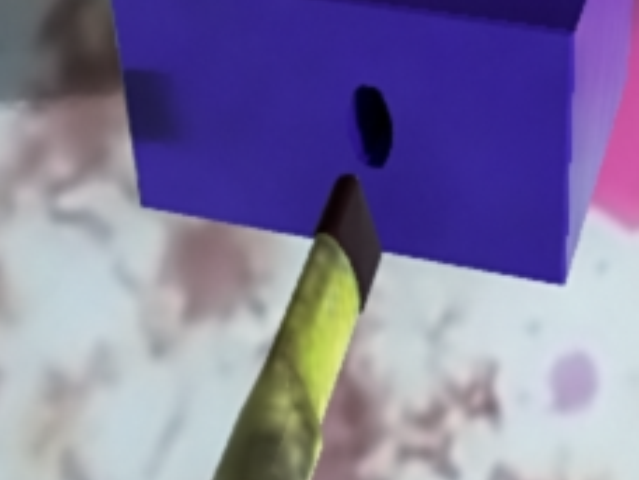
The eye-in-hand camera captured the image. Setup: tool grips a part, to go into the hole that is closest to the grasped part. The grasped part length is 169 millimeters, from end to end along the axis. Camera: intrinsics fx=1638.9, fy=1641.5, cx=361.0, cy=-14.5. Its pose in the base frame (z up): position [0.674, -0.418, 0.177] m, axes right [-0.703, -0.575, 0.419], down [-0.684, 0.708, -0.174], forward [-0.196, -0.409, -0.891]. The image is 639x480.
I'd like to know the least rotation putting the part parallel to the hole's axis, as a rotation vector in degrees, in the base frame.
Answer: [-7, 0, 0]

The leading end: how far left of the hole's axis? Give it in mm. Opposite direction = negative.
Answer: -3

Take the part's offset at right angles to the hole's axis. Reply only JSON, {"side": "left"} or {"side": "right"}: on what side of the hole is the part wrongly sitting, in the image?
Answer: {"side": "right"}

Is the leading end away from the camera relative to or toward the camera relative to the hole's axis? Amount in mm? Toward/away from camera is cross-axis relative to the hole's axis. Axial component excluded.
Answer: 5 mm toward

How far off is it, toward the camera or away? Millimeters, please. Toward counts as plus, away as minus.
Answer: +5 mm

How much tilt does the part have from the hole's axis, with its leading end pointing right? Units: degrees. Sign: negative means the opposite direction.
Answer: -3

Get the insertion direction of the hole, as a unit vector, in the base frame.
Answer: [0.00, -0.88, -0.48]

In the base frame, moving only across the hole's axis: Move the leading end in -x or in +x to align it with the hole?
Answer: +x

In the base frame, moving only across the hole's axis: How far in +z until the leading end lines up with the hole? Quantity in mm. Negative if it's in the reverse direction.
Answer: -5

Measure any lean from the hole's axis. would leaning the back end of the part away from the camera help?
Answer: yes

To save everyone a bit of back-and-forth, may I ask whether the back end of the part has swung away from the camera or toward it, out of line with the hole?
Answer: Toward

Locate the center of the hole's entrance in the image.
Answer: [369, 127]

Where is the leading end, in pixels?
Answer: [360, 212]

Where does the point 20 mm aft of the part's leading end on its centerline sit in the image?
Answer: [309, 349]

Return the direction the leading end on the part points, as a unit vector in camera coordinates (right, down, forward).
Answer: [0.22, -0.47, 0.86]

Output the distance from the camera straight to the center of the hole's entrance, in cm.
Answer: 17.5 cm

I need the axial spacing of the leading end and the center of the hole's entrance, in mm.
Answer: 17

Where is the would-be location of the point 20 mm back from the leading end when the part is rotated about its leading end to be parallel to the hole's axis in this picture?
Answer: [290, 362]

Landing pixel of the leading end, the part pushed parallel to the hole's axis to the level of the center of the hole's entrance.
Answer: [408, 108]
